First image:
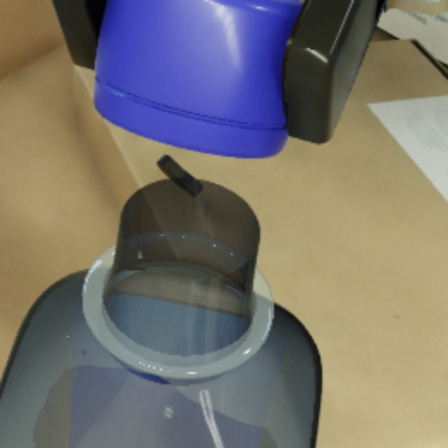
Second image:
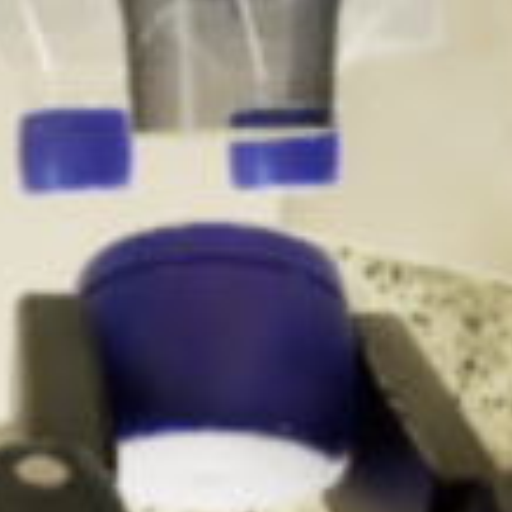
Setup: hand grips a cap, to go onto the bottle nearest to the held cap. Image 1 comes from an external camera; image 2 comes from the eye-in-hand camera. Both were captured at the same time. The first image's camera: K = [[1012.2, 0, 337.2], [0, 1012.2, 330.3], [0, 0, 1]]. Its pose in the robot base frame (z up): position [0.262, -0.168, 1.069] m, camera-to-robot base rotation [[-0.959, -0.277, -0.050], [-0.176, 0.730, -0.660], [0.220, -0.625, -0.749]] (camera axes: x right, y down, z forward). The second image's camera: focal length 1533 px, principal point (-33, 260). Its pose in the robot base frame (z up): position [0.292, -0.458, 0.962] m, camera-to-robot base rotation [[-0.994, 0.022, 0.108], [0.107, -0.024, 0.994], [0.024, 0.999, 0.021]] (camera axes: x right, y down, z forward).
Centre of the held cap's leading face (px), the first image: (189, 128)
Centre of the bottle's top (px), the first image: (191, 225)
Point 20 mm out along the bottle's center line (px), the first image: (206, 129)
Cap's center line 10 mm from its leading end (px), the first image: (203, 63)
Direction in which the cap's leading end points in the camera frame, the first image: [-0.25, 0.90, 0.35]
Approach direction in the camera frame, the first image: [-0.22, 0.62, 0.75]
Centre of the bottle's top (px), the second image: (231, 136)
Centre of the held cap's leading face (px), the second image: (207, 282)
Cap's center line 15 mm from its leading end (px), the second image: (209, 411)
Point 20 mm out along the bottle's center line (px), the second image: (235, 316)
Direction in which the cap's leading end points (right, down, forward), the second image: [0.05, -0.89, 0.44]
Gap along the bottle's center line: 1.60 cm
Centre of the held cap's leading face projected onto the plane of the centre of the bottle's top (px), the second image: (204, 135)
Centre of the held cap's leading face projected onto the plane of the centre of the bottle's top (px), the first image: (179, 204)
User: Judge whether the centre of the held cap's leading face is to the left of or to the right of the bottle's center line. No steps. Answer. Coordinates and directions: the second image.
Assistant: Left
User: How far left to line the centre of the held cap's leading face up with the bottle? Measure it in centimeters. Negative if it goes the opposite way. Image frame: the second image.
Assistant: -0.30
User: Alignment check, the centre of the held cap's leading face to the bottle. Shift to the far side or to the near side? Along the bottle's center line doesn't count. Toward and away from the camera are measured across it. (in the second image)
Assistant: Far side
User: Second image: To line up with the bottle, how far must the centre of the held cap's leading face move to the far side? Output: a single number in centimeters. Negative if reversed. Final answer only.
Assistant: 0.40
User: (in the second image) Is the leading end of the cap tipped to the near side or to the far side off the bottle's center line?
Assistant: Far side
